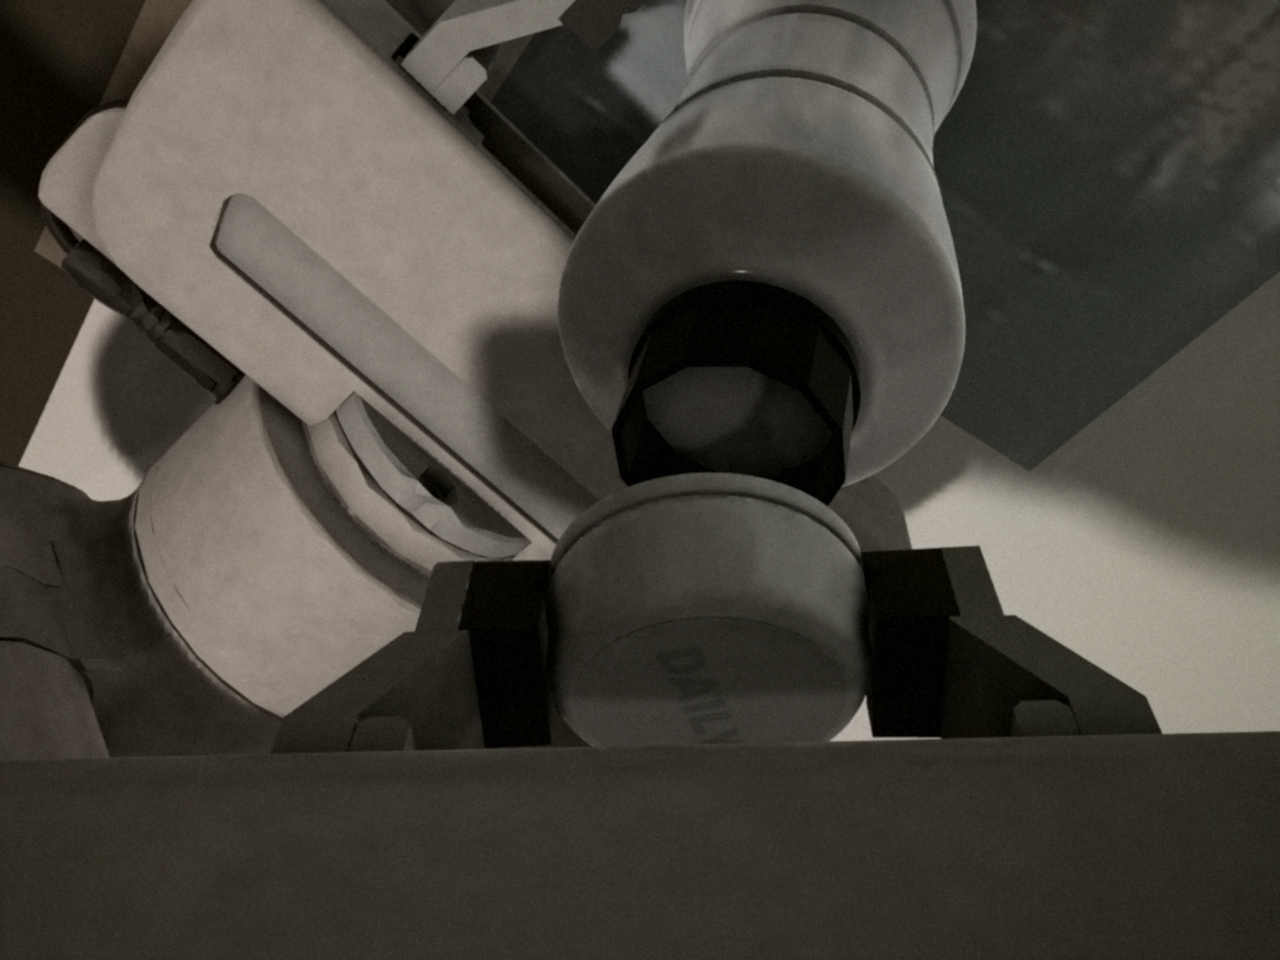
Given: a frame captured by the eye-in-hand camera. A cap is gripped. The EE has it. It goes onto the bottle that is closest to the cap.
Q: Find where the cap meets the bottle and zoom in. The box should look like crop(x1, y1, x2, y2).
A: crop(400, 170, 1030, 800)
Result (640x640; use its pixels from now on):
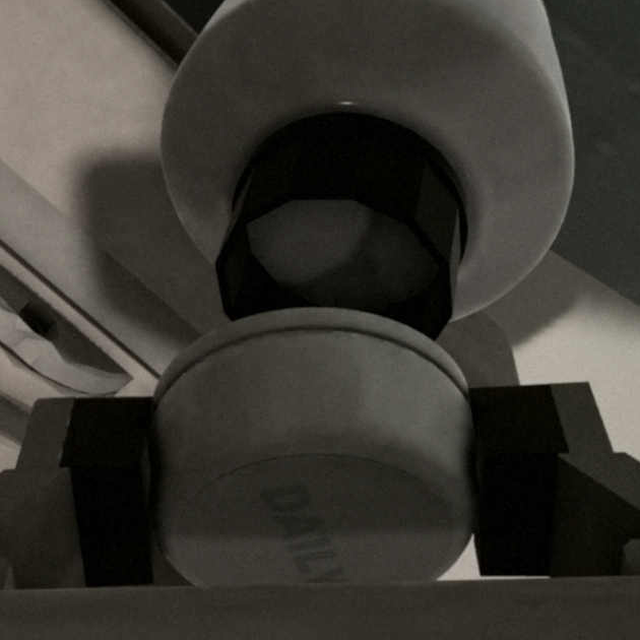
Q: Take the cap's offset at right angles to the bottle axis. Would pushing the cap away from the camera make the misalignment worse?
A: No
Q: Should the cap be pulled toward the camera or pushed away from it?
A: pushed
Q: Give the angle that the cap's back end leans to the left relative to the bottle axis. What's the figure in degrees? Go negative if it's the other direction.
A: -12
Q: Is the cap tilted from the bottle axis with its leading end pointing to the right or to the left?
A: Left
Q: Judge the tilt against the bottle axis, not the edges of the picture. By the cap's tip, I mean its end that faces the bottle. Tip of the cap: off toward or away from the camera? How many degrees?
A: Toward, 6°
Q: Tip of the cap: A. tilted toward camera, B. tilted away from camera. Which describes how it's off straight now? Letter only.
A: A
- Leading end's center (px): (310, 413)
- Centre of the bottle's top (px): (333, 289)
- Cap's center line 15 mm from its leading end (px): (313, 511)
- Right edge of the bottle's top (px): (451, 317)
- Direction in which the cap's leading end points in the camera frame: [0.00, -0.73, 0.68]
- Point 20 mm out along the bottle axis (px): (311, 381)
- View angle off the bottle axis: 39°
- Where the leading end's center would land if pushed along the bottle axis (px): (342, 275)
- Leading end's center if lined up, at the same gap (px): (300, 428)
